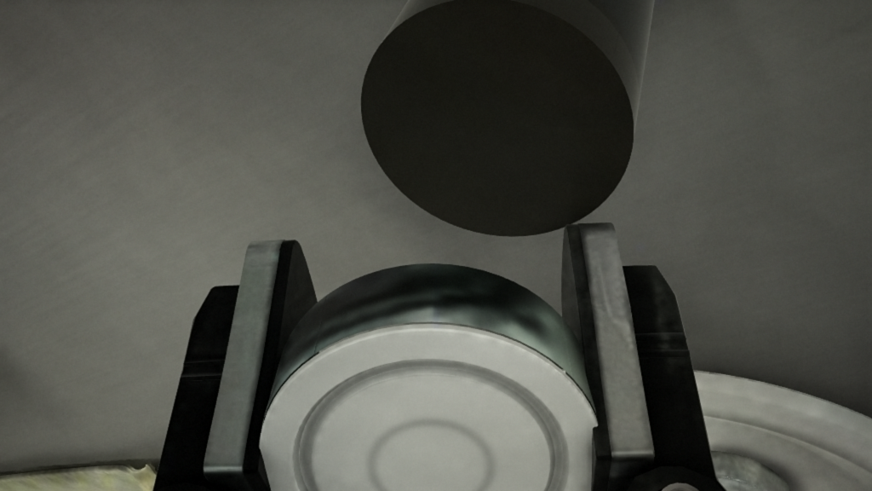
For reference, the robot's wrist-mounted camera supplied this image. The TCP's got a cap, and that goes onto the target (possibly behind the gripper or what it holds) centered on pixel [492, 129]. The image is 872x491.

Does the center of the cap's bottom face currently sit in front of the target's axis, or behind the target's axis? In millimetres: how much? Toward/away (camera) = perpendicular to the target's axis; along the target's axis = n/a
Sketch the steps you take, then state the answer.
Leading end at (433, 396), target at (492, 129)
Gap along the axis ≈ 35.3 mm
Pushed straight on, it lands at (489, 227)
Its miss has a component of 93.6 px away from the viewer
Scale that way ≈ 5.21 px/mm
Offset = 93.6 / 5.21 = 18.0 mm
Answer: behind, 18.0 mm
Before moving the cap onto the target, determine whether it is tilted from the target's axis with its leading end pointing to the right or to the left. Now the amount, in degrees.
left, 10 degrees
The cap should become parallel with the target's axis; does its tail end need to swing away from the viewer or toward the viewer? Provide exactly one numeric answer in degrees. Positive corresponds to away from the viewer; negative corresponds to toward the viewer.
+14
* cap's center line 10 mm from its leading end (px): (431, 451)
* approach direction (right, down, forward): [0.25, -0.64, 0.73]
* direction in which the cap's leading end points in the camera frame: [0.02, -0.51, 0.86]
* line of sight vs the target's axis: 35 degrees
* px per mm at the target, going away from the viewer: 5.7
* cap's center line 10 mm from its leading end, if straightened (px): (412, 459)
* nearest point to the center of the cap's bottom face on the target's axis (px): (430, 293)
